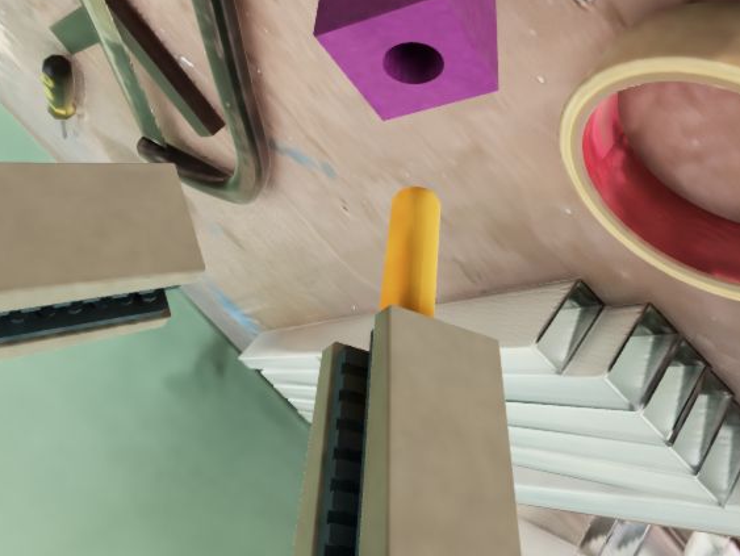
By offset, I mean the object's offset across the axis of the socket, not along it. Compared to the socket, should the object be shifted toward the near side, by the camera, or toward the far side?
Toward the near side, 3.0 mm.

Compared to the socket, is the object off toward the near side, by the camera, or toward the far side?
Toward the far side, 3.0 mm.

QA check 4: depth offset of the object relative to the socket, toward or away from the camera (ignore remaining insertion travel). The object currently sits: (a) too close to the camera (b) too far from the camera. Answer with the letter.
b

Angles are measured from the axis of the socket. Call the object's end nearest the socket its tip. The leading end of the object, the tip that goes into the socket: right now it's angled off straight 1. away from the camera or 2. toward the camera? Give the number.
1

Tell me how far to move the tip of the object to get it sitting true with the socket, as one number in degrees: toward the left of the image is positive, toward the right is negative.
1.9°

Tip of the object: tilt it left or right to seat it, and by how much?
Left by 1.9°

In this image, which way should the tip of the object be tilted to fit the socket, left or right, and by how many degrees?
Left, 1.9 degrees

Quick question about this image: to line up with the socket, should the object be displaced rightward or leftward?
It should be displaced leftward.

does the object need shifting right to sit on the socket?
no

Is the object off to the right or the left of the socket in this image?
The right
